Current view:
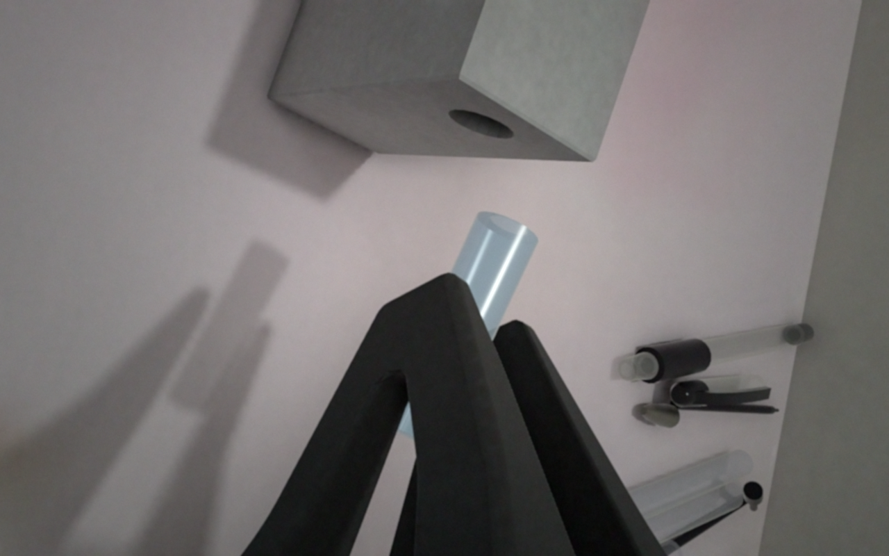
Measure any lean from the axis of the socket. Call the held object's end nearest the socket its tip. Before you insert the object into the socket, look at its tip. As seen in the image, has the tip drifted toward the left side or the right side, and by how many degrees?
The right side, 6 degrees
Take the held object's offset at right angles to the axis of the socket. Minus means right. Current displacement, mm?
-8.9 mm
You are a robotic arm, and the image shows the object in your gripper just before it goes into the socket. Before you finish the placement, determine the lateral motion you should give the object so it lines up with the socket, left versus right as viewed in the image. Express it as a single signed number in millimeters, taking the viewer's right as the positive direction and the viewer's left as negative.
-8.9 mm
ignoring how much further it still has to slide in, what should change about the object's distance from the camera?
make it farther
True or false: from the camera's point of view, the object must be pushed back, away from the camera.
True
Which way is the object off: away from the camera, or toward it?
toward
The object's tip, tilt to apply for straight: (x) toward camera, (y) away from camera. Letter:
x
